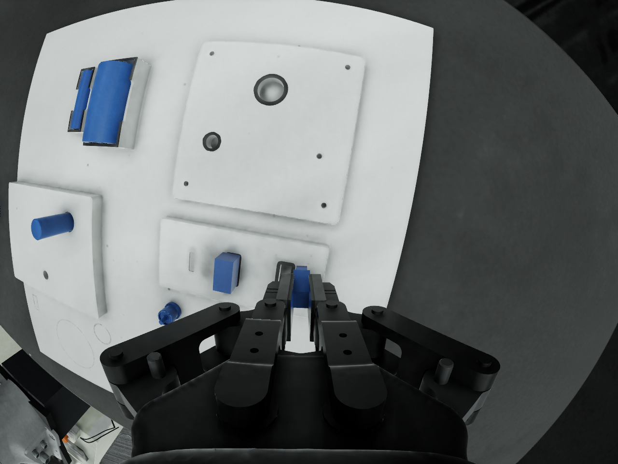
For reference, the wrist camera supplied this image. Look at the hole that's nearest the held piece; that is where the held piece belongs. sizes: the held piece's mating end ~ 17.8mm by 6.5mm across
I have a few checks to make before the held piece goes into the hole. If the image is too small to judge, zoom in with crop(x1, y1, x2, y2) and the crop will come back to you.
crop(250, 240, 350, 340)
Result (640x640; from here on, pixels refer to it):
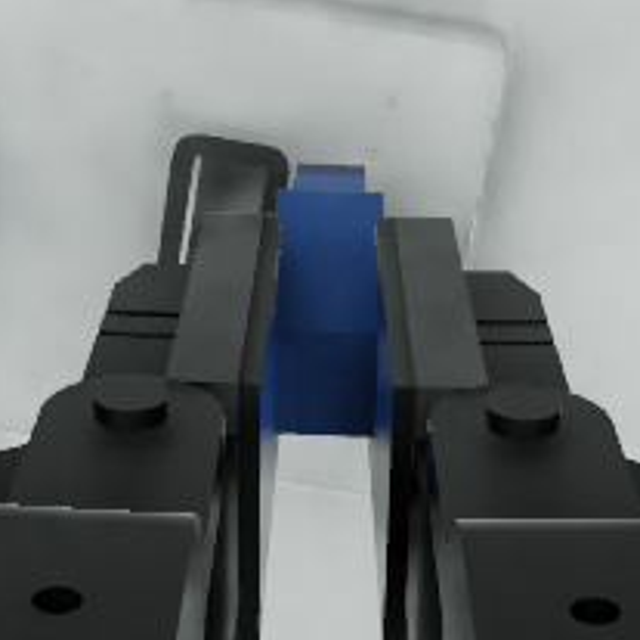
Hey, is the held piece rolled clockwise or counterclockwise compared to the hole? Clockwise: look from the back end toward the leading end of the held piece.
counterclockwise
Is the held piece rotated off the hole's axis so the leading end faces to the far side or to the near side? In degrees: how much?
4° to the near side
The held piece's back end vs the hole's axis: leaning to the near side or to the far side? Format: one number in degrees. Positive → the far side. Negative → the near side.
4
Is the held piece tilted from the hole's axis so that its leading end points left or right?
left
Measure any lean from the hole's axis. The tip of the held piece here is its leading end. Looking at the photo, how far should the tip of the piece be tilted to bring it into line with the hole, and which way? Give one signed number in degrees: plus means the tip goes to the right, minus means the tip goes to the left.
2°
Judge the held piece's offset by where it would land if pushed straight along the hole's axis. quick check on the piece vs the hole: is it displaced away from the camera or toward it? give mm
toward the camera, 6 mm
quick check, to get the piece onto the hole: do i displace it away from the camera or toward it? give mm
away from the camera, 6 mm
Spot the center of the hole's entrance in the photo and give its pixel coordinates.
(217, 251)
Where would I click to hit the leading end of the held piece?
(327, 251)
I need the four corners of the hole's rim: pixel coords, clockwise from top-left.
(194, 154), (268, 167), (239, 343), (168, 331)
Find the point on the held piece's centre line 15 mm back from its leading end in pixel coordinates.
(325, 322)
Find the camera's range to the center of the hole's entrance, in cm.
18.0 cm
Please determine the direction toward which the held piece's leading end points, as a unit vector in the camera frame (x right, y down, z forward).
[-0.02, -0.26, 0.97]
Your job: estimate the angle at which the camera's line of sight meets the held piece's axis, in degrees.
25
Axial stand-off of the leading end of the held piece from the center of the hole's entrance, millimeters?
10 mm
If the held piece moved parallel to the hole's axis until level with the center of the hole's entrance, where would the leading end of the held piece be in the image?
(330, 217)
